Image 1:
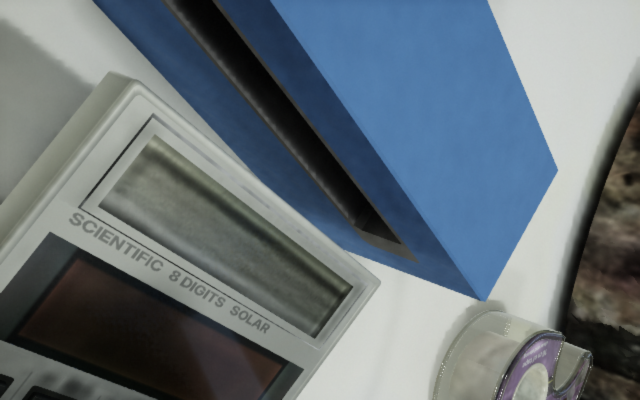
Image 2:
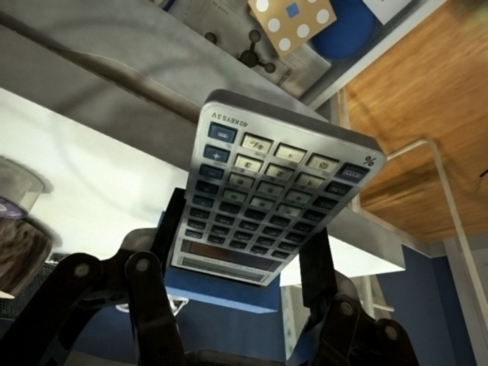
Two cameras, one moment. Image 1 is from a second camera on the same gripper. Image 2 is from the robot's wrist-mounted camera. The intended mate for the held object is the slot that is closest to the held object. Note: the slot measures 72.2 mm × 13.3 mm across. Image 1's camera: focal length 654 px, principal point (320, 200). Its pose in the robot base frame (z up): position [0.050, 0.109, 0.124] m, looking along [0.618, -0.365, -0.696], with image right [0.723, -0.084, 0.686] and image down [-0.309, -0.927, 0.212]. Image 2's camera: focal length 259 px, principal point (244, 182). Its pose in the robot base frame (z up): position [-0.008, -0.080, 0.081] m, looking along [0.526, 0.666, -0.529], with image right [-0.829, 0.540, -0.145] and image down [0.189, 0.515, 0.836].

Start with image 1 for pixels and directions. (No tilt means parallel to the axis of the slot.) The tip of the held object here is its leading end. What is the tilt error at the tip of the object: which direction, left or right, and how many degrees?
Right, 2.1°

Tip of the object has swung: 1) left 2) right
2

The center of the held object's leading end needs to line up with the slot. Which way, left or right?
Left

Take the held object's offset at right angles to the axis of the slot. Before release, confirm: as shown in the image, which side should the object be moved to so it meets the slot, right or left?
Left

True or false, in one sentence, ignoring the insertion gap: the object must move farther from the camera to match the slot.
True, it must move farther from the camera.

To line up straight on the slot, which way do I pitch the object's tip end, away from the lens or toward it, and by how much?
Away from the lens, 12.2°

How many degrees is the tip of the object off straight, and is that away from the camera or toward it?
12.2°, toward the camera
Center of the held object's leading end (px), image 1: (269, 191)
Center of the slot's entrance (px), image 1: (295, 133)
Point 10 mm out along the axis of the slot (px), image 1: (265, 175)
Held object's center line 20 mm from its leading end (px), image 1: (200, 280)
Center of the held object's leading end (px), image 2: (221, 268)
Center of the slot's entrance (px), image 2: (218, 268)
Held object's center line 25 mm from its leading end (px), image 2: (229, 253)
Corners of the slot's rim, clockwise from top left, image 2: (175, 248), (261, 270), (260, 287), (169, 266)
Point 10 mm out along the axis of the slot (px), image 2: (222, 266)
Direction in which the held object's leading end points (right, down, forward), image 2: [-0.28, 0.63, 0.72]
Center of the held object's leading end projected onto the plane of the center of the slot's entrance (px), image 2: (216, 271)
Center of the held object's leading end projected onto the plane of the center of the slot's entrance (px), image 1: (306, 138)
